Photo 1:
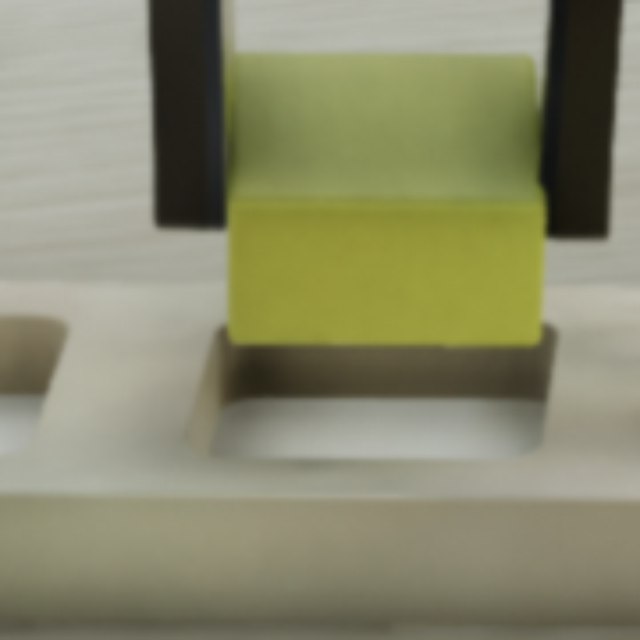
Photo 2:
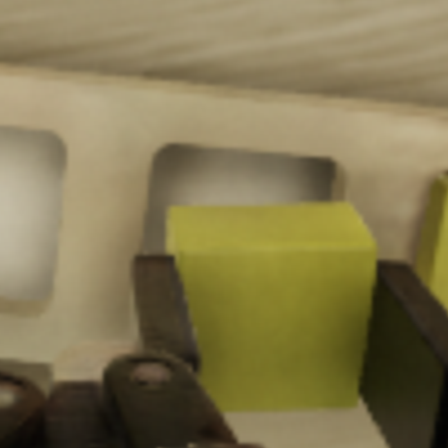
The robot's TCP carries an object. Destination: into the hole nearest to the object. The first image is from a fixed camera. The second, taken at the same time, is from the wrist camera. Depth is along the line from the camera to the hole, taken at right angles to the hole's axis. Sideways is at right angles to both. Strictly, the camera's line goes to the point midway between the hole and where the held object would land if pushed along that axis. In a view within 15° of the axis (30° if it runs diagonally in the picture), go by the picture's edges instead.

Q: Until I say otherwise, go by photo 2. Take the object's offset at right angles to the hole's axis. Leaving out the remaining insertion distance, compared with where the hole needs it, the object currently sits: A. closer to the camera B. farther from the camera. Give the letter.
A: B
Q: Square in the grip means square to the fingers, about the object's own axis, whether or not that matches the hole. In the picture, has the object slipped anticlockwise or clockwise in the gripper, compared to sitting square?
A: anticlockwise
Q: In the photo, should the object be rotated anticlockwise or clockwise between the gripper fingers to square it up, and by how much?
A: It should be rotated 2° clockwise between the fingers.
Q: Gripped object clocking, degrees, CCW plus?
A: +2°
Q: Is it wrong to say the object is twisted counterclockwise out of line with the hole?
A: No
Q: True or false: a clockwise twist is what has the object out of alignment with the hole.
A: False
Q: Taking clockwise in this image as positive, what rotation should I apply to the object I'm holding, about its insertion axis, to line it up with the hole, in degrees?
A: +6°
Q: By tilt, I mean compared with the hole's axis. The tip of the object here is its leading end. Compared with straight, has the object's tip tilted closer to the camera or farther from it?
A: Closer to the camera.
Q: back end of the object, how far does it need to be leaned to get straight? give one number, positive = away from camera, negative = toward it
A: -9°
